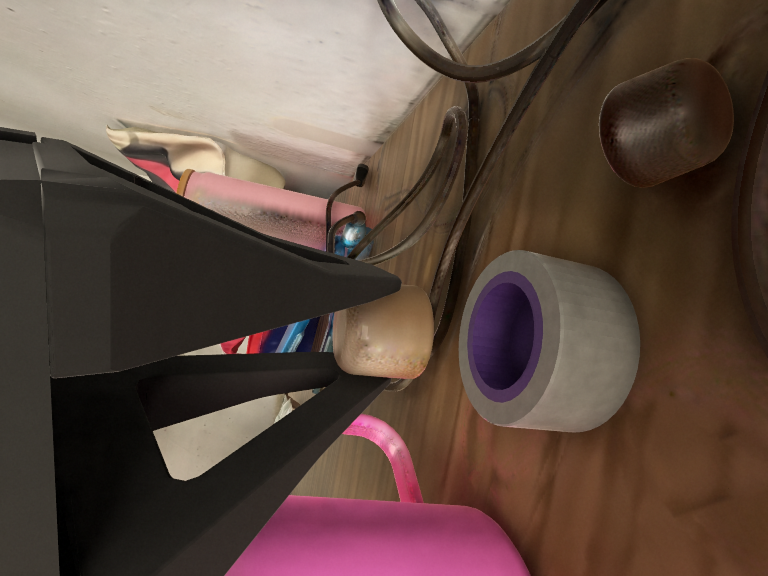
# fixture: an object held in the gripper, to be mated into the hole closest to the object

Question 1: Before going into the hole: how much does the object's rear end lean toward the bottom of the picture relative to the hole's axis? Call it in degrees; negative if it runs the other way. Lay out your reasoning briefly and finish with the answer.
Leading end at [416, 331]
20 mm back along its center line: [348, 327]
If it were straight, that would be at [349, 321]
The difference has a component of 5.4 px toward the bottom of the picture
At about 3.69 px/mm, that's 5.4 / 3.69 = 1.5 mm
Its rear end leans asin(1.5 / 20) = 4° that way, so its leading end points toward the top of the picture
Answer: +4

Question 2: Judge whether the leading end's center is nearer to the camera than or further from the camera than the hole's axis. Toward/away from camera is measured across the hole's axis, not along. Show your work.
Leading end at [416, 331], hole at [499, 334]
Gap along the axis ≈ 24.4 mm
Pushed straight in, it lands at [491, 343]
Its miss has a component of 7.4 px further from the camera
Scale that way ≈ 1.87 px/mm
Offset = 7.4 / 1.87 = 4.0 mm
Answer: Further
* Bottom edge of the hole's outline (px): [492, 389]
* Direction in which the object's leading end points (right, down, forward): [0.95, 0.10, 0.30]
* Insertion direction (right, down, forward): [0.95, 0.17, 0.28]
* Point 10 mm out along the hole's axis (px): [469, 330]
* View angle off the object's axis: 67 degrees
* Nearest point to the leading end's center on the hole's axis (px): [423, 323]
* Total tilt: 4 degrees
